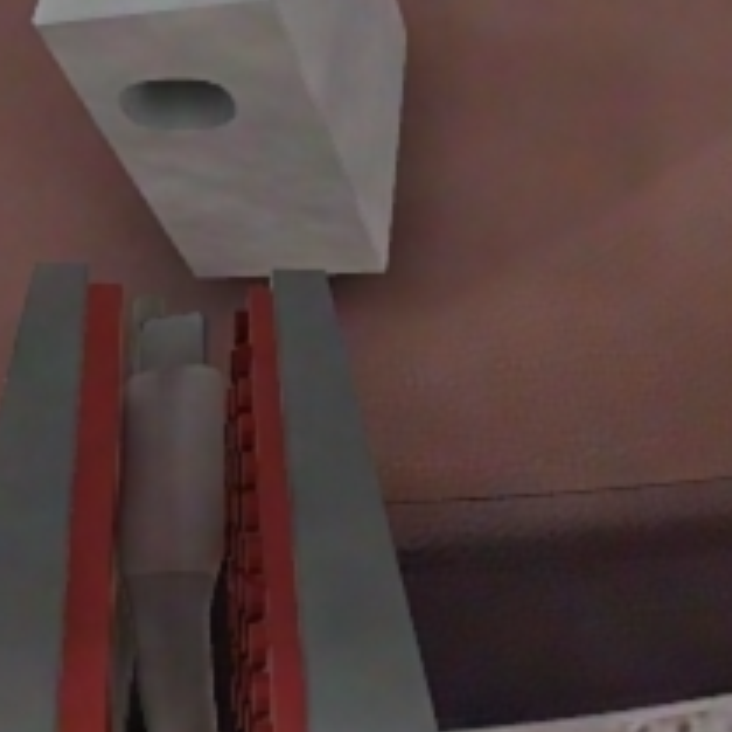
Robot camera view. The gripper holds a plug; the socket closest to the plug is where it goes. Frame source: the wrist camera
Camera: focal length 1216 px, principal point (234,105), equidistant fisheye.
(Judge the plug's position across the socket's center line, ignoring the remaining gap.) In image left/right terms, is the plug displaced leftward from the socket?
No
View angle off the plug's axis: 63 degrees
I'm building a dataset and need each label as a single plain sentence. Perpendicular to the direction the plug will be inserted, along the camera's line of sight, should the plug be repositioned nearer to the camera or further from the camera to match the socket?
It should be repositioned nearer to the camera.
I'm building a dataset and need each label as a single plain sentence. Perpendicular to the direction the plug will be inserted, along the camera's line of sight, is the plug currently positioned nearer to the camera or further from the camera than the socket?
It is positioned further from the camera.
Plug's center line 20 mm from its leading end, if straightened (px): (136,506)
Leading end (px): (174,317)
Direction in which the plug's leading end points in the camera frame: [-0.03, -0.80, 0.60]
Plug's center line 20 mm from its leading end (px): (175,509)
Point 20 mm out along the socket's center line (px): (140,265)
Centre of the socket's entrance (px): (176,105)
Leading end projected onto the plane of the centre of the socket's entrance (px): (211,129)
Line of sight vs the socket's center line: 54 degrees
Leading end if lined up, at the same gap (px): (134,294)
